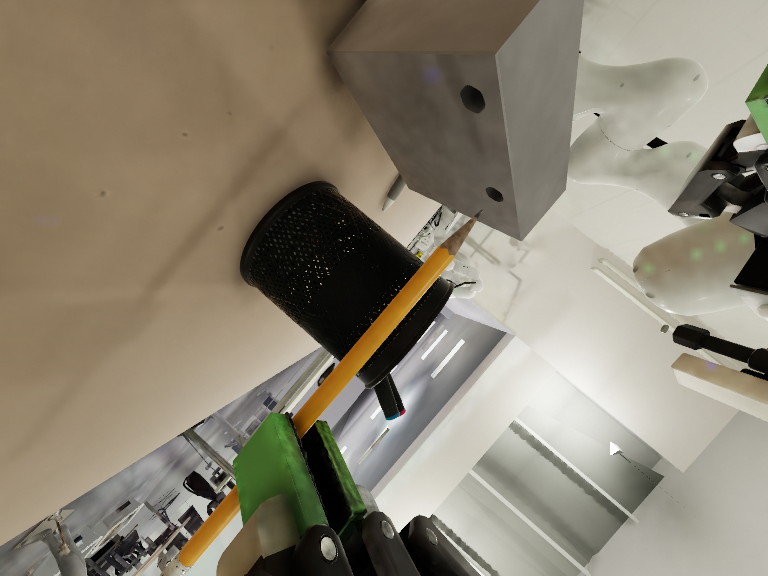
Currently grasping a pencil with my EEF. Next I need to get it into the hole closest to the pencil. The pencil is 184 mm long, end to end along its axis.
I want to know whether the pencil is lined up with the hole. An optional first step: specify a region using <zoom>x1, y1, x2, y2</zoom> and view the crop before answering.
<zoom>420, 150, 550, 280</zoom>
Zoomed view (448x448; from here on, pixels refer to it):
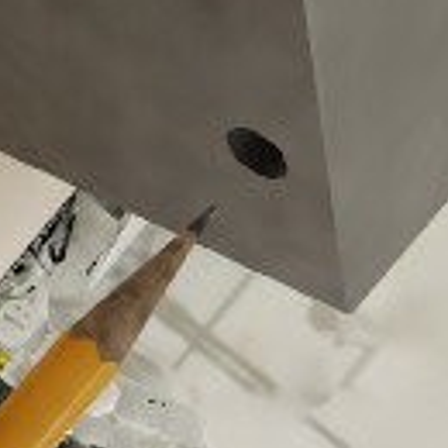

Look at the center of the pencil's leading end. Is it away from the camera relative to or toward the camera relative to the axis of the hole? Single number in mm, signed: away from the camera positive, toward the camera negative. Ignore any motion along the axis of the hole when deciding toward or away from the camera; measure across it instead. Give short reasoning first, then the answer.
Leading end at (214, 206), hole at (256, 153)
Gap along the axis ≈ 8.3 mm
Pushed straight in, it lands at (266, 145)
Its miss has a component of 12.9 px toward the camera
Scale that way ≈ 4.76 px/mm
Offset = 12.9 / 4.76 = 2.7 mm
Answer: -2.7
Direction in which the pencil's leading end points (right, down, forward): [0.65, -0.76, -0.02]
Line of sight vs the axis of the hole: 64°
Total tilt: 0°
